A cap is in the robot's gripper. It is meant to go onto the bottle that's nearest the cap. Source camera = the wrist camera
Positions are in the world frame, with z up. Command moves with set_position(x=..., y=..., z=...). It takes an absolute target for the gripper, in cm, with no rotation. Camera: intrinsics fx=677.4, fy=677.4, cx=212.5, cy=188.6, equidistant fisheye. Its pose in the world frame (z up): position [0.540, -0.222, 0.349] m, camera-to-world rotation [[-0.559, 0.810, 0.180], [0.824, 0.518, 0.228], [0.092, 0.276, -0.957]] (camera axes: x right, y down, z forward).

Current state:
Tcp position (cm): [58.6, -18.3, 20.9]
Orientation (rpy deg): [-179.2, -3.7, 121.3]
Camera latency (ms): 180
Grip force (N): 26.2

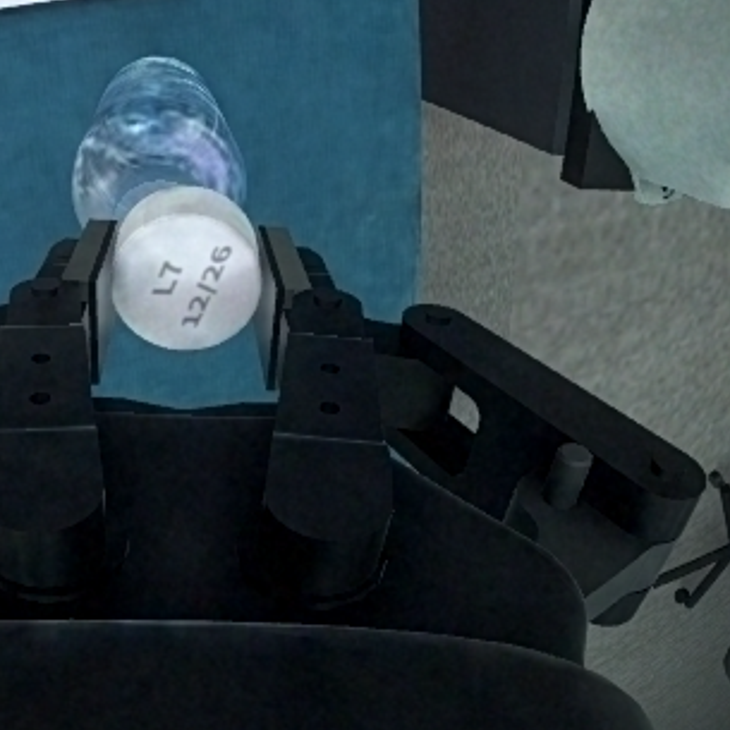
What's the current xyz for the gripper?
[58.6, -18.3, 20.9]
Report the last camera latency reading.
180 ms
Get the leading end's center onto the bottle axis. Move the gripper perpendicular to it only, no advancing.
set_position(x=59.3, y=-18.5, z=20.9)
